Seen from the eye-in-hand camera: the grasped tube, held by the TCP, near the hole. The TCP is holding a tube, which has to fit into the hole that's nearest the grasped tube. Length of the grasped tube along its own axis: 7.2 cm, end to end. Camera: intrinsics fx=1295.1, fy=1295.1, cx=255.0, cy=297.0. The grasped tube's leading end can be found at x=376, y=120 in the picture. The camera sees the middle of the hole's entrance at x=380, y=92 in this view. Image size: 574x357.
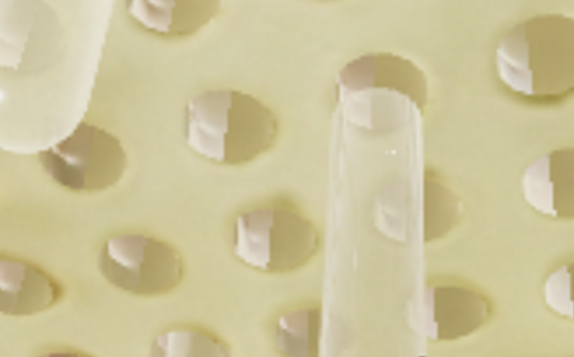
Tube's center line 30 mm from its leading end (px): x=373, y=294
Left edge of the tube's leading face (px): x=331, y=120
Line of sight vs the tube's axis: 40°
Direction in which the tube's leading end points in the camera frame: [0.07, -0.74, 0.67]
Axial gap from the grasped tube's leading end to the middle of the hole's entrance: 3.4 mm
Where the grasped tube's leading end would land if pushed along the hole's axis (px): x=377, y=104
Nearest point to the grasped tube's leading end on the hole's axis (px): x=380, y=108
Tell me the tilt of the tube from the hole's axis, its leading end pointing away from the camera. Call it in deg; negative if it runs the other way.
0
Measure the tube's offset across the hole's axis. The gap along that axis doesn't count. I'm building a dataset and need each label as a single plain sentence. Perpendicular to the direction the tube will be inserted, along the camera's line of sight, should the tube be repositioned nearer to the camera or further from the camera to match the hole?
It should be repositioned nearer to the camera.
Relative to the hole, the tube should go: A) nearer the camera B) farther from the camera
A
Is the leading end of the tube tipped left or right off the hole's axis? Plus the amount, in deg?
0°
